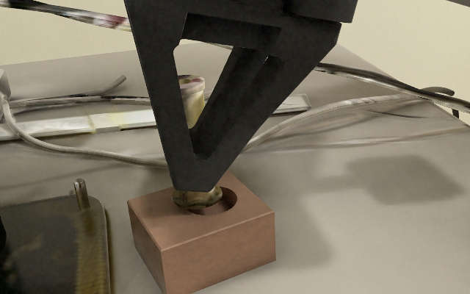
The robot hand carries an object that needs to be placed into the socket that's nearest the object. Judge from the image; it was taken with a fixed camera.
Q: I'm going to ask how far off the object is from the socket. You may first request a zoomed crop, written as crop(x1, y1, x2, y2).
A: crop(110, 130, 240, 260)
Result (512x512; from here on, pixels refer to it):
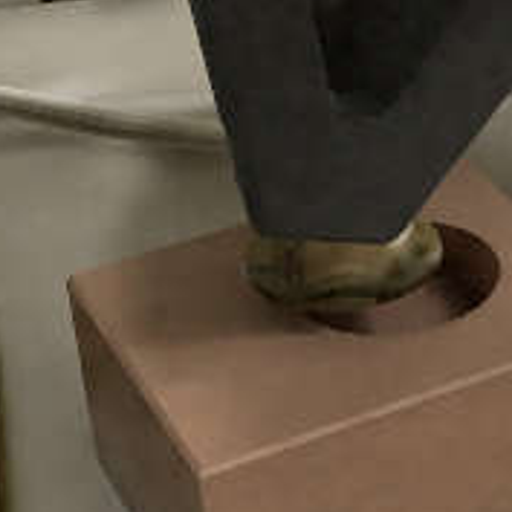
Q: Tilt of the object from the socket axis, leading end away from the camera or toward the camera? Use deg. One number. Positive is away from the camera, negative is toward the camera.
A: 0
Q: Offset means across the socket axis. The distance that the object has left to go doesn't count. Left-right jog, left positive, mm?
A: -5.0 mm
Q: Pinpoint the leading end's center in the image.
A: (342,258)
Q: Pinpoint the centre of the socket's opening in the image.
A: (393,275)
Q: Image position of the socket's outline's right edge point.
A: (500,263)
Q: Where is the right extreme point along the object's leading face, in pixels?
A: (441,249)
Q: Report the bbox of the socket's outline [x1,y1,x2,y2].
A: [285, 220, 500, 334]
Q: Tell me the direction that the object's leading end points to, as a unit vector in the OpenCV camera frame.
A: [0.04, 0.90, 0.44]
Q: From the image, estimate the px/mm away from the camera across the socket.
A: 5.0
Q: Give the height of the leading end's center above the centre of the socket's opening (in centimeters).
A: 0.27 cm
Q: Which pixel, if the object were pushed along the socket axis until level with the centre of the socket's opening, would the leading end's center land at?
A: (345,280)
